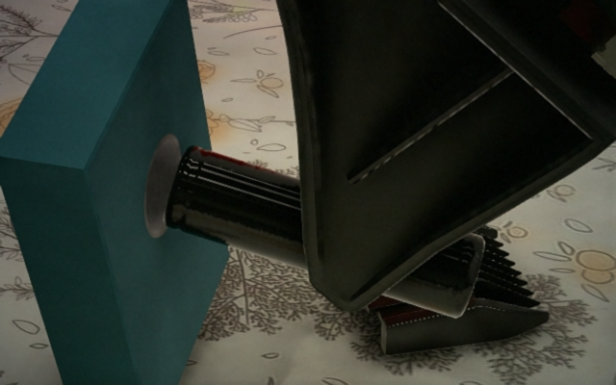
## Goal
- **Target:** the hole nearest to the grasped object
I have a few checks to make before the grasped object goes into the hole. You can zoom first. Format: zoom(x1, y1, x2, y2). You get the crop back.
zoom(90, 30, 360, 300)
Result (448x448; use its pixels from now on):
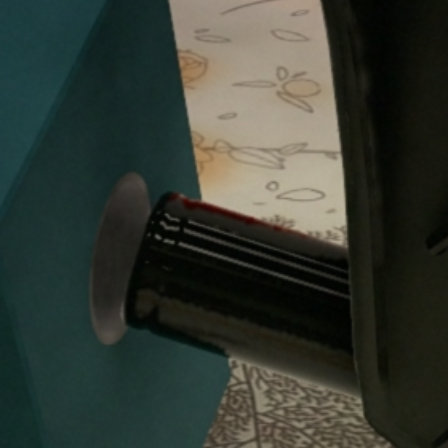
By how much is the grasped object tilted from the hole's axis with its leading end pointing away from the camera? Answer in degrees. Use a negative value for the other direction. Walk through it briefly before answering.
If it were straight, the grasped object would be seen about 72° from end-on
It's seen about 84° from end-on
Its tail end leans 84 - 72 = 12° away from the camera, so its leading end points towards the camera
Answer: -12
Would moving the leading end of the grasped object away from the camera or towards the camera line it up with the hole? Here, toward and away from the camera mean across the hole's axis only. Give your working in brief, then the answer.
Leading end at (141, 256), hole at (121, 259)
Gap along the axis ≈ 3.2 mm
Pushed straight in, it lands at (117, 252)
Its miss has a component of 4.5 px towards the camera
Scale that way ≈ 2.5 px/mm
Offset = 4.5 / 2.5 = 1.8 mm
Answer: away
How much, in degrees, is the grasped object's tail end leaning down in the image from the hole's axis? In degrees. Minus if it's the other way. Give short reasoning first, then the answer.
Leading end at (141, 256)
20 mm back along its center line: (288, 303)
If it were straight, that would be at (289, 279)
The difference has a component of 23.6 px down in the image
At about 7.79 px/mm, that's 23.6 / 7.79 = 3.0 mm
Its tail end leans asin(3.0 / 20) = 9° that way, so its leading end points up in the image
Answer: +9
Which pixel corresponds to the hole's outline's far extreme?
(145, 262)
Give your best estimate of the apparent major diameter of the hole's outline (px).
157 px
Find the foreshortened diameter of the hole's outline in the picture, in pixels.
51 px
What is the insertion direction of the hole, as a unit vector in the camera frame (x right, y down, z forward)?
[-0.96, -0.15, 0.23]
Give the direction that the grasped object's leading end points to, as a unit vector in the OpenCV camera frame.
[-0.95, -0.30, 0.02]
